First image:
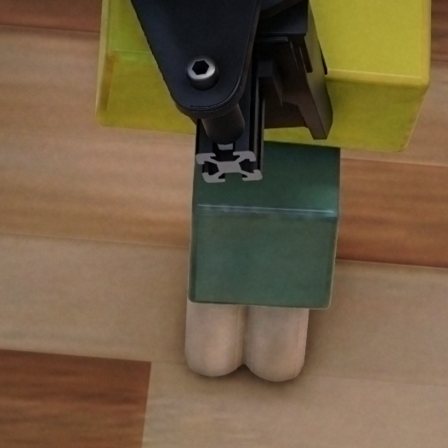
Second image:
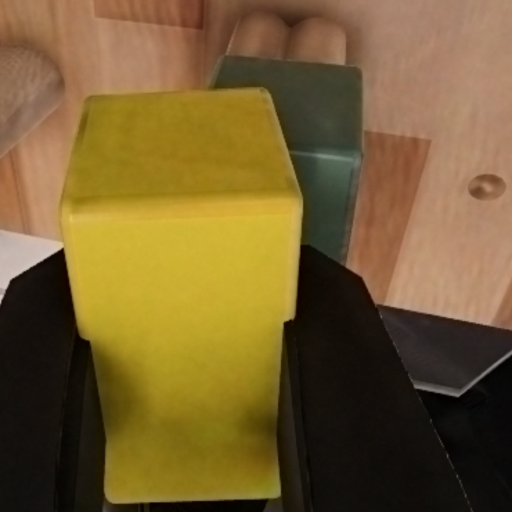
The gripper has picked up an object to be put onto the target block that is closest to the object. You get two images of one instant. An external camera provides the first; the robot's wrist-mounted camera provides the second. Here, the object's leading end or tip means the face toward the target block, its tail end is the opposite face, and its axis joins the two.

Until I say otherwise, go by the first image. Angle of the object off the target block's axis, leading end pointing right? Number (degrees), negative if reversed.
-5
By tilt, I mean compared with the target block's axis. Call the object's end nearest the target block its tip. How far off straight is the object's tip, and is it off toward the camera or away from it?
15°, away from the camera
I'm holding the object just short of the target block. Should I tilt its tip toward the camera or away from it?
Toward the camera.
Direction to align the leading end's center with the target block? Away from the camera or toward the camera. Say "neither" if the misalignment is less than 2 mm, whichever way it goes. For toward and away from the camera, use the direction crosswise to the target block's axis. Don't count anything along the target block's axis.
toward
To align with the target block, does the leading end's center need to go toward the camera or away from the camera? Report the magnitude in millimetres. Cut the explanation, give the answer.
toward, 14.1 mm
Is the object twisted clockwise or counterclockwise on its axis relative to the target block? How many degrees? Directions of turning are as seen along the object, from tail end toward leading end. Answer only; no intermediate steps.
counterclockwise, 1°
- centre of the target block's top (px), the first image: [267, 156]
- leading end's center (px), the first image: [253, 77]
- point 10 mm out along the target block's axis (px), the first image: [270, 120]
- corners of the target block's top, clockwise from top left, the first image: [197, 96], [342, 105], [340, 217], [190, 208]
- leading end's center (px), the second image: [182, 238]
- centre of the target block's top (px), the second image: [269, 208]
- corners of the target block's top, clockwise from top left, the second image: [187, 133], [366, 156], [345, 277], [189, 251]
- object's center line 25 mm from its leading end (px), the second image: [187, 357]
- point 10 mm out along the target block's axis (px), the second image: [262, 250]
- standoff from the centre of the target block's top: 6.8 mm
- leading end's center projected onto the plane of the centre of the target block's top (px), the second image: [191, 211]
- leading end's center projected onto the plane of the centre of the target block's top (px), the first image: [251, 101]
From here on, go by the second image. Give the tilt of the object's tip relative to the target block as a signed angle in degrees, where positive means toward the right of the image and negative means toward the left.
-14°
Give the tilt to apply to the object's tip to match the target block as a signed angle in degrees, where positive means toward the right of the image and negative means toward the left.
+14°
